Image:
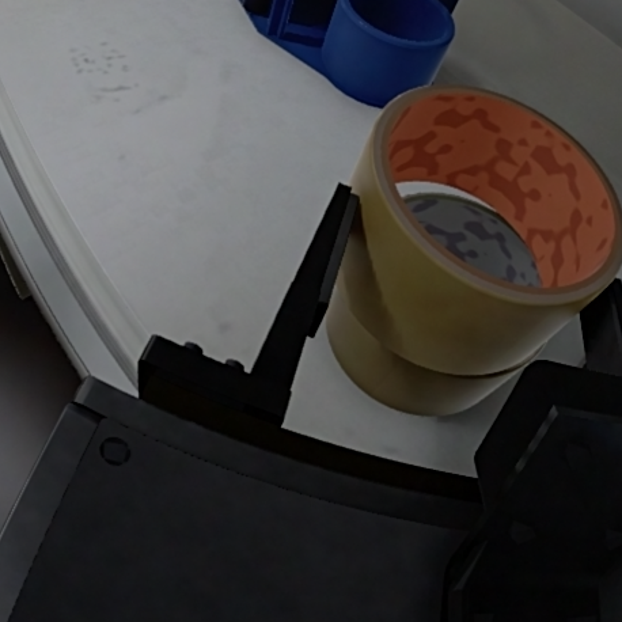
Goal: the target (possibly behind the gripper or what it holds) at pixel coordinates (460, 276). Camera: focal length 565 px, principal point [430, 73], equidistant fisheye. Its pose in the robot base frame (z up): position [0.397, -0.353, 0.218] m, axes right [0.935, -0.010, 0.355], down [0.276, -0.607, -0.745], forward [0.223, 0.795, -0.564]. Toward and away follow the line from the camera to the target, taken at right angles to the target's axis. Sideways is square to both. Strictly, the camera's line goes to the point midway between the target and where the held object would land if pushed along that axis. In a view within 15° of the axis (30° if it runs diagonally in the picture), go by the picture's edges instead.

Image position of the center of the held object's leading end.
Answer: [447, 263]
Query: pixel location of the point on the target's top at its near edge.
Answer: [401, 353]
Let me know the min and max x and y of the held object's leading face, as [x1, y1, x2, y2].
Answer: [327, 171, 553, 375]
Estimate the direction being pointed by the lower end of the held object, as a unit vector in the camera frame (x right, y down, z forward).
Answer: [-0.37, 0.75, 0.54]
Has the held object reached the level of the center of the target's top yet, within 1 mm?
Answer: no
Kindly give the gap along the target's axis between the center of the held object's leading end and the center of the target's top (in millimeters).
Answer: 14.5 mm
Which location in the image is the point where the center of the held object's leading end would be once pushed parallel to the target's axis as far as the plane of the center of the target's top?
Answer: [433, 283]
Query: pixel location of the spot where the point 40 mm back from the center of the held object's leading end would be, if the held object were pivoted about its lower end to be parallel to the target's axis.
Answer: [497, 195]
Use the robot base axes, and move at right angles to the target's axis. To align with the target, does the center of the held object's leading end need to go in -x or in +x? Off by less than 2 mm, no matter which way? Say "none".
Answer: +x
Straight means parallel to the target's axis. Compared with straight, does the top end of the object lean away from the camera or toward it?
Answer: away
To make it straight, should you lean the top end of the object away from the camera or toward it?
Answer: toward
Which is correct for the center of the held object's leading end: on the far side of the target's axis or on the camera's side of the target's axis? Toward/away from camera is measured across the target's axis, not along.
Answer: camera's side
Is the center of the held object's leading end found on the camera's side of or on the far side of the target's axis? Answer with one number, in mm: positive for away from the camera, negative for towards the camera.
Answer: -10.7
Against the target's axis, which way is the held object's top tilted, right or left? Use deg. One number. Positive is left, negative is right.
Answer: 0
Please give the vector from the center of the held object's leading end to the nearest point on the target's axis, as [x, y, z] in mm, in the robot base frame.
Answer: [11.4, 5.4, 0.0]
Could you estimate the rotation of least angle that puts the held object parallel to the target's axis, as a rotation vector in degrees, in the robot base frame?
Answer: [1, -1, 0]
